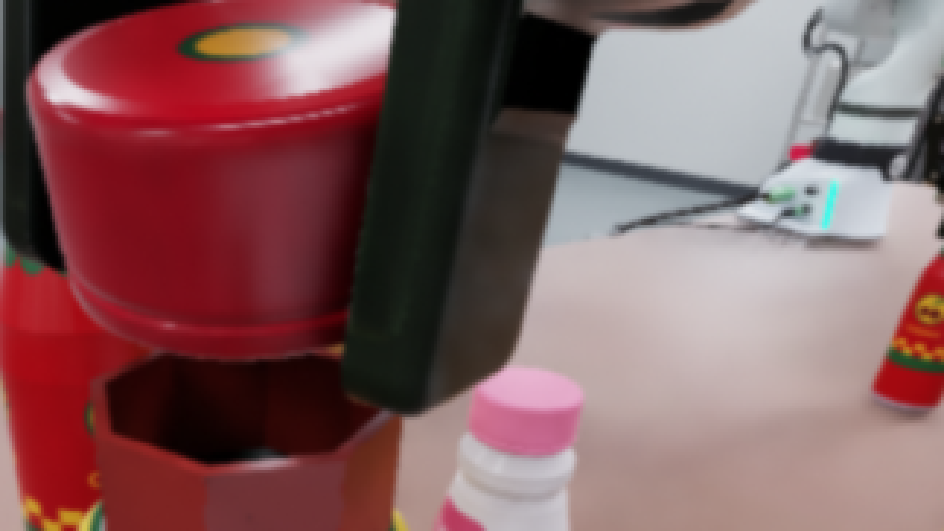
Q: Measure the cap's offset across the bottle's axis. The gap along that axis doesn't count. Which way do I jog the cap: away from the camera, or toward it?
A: toward
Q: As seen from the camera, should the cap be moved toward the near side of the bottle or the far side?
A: near
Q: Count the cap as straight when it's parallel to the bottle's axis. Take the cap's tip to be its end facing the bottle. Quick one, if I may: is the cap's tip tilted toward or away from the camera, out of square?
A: Away
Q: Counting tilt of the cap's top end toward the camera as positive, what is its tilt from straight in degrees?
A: 11°
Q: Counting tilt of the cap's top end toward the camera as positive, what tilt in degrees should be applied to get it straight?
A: -11°
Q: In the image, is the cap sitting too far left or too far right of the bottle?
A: Right
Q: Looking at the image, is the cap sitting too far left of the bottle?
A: No
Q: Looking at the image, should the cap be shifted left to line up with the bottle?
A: Yes
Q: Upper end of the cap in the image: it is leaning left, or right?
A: left
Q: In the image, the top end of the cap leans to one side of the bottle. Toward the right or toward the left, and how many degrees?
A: Toward the left, 5°
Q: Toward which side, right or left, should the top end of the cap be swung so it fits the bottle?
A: right
